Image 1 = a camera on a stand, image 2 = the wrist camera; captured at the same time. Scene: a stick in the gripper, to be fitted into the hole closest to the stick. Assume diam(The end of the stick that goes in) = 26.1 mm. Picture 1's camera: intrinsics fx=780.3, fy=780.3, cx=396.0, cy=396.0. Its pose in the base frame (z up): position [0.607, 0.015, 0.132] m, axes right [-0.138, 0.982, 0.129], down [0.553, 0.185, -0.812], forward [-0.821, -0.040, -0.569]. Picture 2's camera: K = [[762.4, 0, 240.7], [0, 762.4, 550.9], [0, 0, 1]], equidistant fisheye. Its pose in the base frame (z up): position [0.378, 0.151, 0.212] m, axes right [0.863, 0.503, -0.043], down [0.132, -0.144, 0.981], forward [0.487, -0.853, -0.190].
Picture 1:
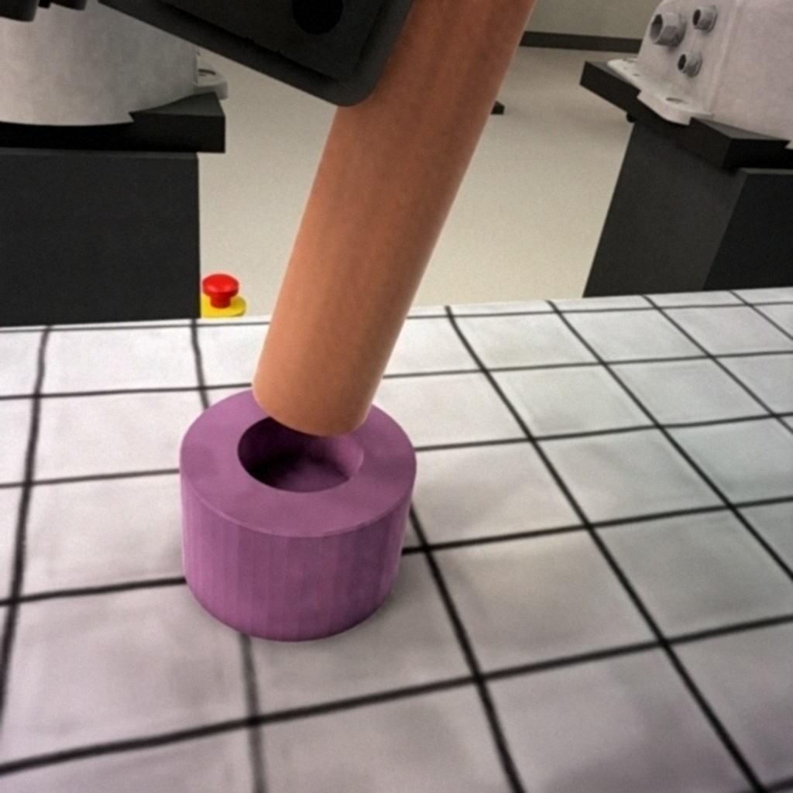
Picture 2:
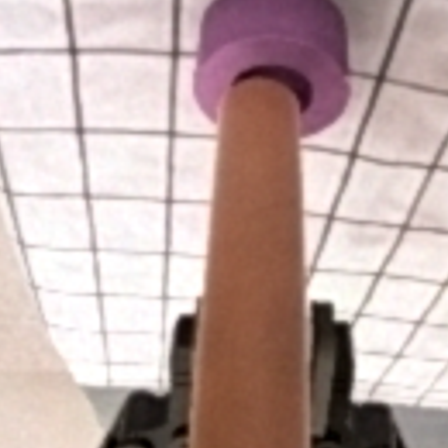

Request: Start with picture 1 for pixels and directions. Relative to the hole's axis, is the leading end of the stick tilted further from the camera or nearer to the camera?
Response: Nearer

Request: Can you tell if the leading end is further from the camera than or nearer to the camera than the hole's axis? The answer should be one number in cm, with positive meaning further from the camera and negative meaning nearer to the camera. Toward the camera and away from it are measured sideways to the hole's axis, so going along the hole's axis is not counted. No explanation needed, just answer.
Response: 0.43

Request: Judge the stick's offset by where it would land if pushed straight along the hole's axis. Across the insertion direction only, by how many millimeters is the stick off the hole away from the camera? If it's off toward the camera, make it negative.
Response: +4.3 mm
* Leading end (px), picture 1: (308, 404)
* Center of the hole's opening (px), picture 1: (300, 449)
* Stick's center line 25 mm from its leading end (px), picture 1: (342, 305)
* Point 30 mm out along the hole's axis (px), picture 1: (309, 334)
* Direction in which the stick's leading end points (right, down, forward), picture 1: [-0.34, 0.81, 0.47]
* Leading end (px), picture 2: (259, 108)
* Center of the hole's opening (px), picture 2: (271, 93)
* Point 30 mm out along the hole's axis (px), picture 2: (269, 158)
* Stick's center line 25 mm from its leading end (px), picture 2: (257, 151)
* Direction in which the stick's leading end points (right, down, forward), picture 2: [0.04, -0.91, 0.41]
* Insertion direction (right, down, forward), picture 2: [0.04, -0.98, 0.19]
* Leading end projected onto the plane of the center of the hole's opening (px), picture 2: (260, 88)
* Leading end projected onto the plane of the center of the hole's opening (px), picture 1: (305, 438)

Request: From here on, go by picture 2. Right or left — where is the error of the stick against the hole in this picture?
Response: Left

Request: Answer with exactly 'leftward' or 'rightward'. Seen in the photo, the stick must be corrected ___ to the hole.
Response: rightward

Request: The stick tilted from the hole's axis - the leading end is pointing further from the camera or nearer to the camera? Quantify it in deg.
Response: 13 degrees further
